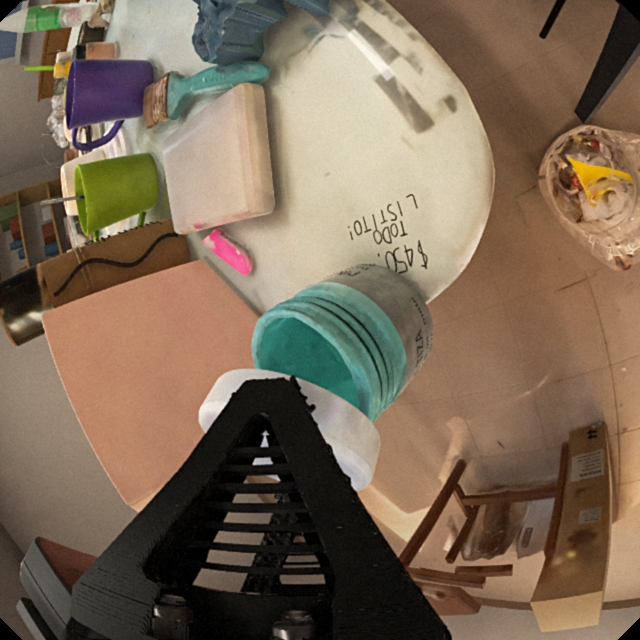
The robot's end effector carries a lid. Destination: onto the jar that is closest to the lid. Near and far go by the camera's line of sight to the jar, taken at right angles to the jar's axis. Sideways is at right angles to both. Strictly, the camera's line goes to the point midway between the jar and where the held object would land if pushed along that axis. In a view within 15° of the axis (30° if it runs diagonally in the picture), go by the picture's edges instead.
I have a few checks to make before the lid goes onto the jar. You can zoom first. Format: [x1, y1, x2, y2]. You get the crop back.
[180, 230, 530, 580]
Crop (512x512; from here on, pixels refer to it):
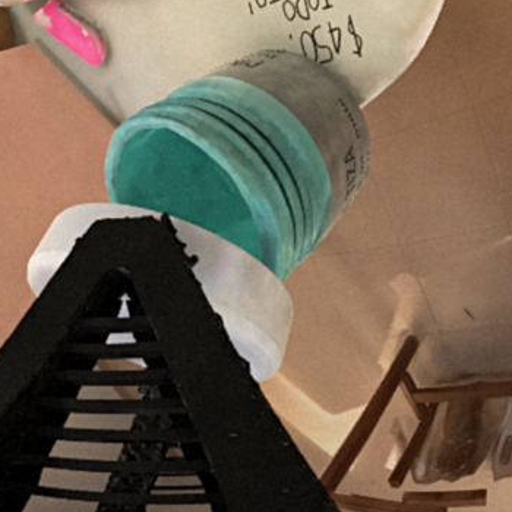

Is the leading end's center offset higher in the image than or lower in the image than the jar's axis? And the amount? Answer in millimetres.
11.7 mm lower

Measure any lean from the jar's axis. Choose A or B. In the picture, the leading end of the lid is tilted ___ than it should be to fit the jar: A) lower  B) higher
B

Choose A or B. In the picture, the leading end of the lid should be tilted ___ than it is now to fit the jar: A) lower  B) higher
A

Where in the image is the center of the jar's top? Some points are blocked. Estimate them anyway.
[178, 222]

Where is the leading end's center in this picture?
[166, 284]

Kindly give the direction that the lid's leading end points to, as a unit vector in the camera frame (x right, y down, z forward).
[0.30, -0.66, 0.69]

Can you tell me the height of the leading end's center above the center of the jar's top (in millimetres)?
16.5

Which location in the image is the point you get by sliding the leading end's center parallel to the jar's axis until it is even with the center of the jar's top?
[204, 252]

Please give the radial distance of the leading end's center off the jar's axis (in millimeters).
11.7
